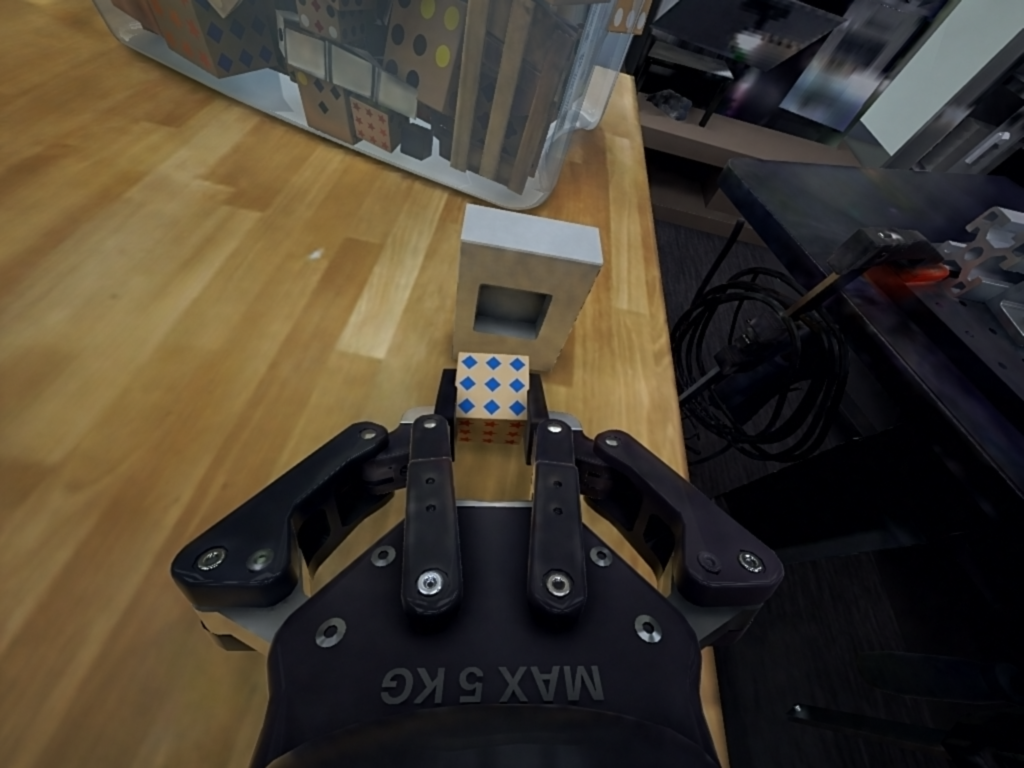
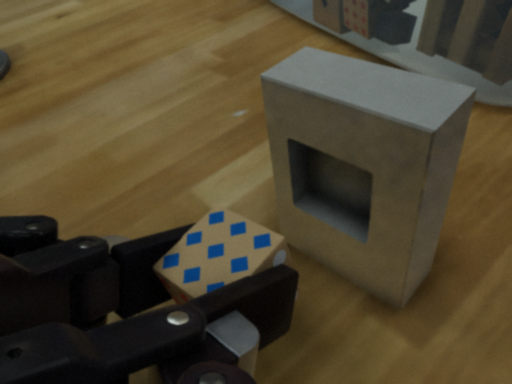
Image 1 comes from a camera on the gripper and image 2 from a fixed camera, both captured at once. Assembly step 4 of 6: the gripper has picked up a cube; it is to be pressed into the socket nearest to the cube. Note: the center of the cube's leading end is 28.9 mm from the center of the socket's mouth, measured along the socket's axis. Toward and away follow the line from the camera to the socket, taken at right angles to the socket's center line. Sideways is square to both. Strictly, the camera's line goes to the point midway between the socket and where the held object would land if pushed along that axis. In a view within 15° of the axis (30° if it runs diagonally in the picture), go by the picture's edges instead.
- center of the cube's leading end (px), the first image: (493, 369)
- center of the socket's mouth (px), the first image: (510, 314)
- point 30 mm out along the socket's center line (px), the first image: (508, 364)
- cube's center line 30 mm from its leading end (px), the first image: (488, 431)
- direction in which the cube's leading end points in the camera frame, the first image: [0.04, -0.89, 0.46]
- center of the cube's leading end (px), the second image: (261, 247)
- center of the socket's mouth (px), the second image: (327, 191)
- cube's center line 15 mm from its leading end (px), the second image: (231, 279)
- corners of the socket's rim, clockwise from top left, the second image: (286, 136), (373, 172), (367, 245), (293, 205)
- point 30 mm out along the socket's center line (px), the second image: (270, 244)
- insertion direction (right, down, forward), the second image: [0.68, -0.56, 0.48]
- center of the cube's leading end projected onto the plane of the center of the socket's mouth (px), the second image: (314, 199)
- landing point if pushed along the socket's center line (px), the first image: (496, 321)
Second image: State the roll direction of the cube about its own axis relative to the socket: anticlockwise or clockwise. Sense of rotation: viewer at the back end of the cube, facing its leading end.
anticlockwise
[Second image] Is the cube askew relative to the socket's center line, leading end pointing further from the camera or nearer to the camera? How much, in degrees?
nearer, 4 deg
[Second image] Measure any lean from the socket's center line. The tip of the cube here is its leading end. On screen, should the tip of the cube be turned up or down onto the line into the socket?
down
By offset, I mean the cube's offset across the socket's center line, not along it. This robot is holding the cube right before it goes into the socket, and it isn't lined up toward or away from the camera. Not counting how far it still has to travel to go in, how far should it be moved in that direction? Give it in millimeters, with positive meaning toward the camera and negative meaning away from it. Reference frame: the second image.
+9.0 mm
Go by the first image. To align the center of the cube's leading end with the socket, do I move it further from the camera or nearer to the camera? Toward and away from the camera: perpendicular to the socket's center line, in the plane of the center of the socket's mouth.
nearer
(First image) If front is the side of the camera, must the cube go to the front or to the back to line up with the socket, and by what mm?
To the front, 6.1 mm.
